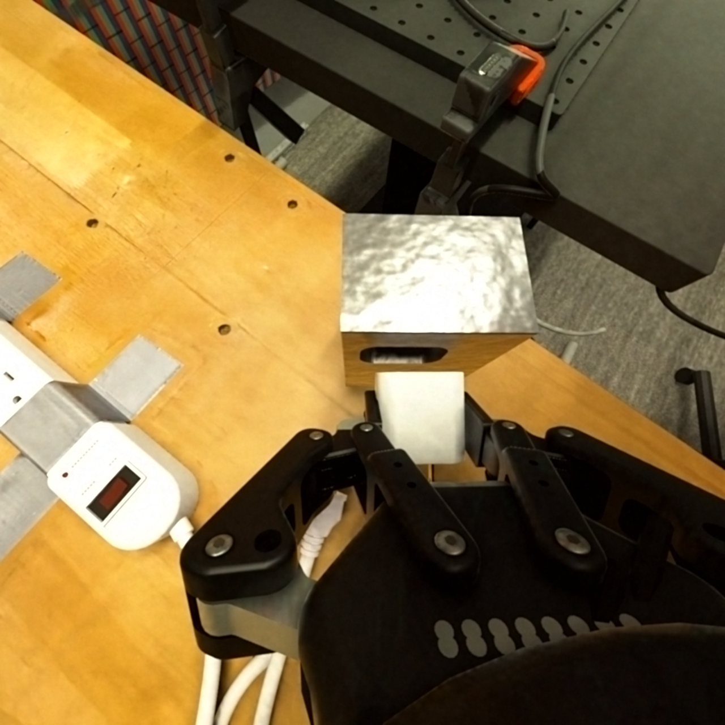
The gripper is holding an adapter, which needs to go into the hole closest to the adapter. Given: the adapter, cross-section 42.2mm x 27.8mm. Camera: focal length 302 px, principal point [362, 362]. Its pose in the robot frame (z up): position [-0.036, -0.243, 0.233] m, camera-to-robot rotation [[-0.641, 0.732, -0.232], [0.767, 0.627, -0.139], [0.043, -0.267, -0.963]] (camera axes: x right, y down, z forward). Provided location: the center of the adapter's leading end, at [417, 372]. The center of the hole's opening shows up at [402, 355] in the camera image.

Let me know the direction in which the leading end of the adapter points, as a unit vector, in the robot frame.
[-0.74, -0.64, 0.23]
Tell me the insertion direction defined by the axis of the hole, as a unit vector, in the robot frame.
[-0.76, -0.65, 0.00]
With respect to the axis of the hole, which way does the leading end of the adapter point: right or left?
right
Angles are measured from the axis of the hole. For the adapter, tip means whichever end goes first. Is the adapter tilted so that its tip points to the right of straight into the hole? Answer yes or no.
yes
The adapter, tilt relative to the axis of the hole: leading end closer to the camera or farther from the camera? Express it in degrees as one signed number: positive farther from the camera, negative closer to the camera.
-13.1
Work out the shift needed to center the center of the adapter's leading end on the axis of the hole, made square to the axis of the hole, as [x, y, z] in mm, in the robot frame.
[4.6, -5.4, -1.5]
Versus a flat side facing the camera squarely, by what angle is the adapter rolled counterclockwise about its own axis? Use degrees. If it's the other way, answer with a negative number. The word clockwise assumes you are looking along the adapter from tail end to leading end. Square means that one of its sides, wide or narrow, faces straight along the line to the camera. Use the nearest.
-10.7
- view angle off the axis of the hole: 73.4°
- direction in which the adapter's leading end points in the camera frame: [0.00, -1.00, 0.04]
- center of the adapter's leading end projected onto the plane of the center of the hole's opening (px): [416, 355]
